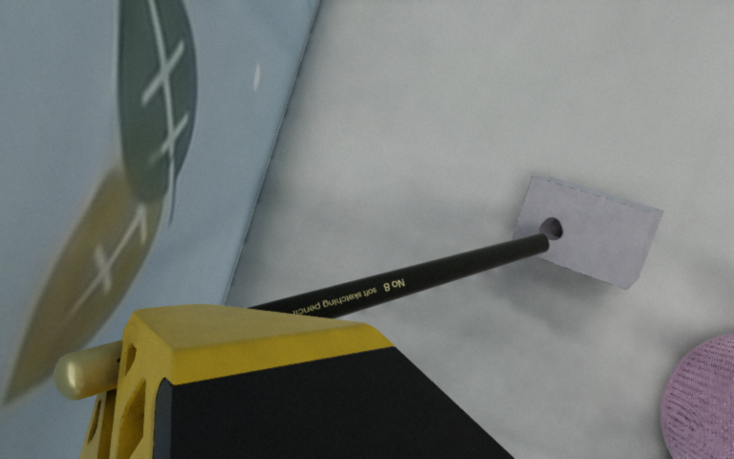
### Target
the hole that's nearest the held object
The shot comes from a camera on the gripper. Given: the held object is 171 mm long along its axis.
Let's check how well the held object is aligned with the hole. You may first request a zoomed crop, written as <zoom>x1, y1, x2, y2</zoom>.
<zoom>490, 190, 590, 290</zoom>
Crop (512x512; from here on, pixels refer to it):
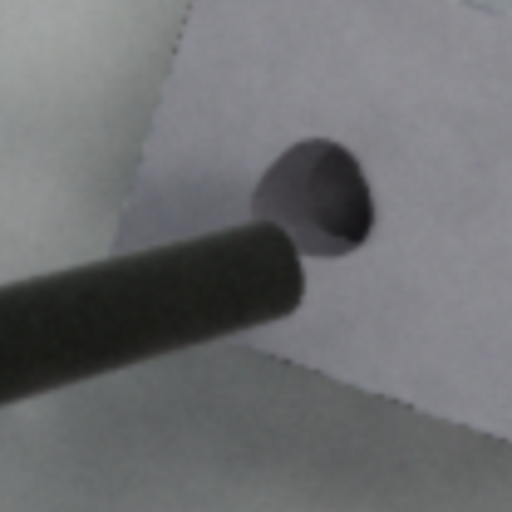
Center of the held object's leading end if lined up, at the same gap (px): (212, 223)
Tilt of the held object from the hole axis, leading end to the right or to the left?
Right
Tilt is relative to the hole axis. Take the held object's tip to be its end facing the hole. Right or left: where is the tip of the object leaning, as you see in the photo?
right
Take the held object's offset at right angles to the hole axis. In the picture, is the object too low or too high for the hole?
It's too low in the picture.
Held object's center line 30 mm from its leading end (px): (51, 331)
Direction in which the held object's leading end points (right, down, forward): [0.64, -0.11, 0.76]
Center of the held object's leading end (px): (256, 272)
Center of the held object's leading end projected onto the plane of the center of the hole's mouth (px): (353, 245)
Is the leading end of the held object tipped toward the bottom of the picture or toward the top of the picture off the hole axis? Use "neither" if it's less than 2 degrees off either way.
Up
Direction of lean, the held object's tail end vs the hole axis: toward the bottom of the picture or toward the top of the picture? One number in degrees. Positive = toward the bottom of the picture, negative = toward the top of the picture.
3
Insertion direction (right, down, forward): [0.50, -0.05, 0.87]
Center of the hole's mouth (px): (313, 201)
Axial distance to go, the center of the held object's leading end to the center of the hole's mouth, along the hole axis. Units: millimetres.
Hard to tell from nearly end-on: about 12 to 39 mm. A look from the side would help.
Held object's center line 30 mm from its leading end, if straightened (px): (129, 307)
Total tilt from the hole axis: 10 degrees
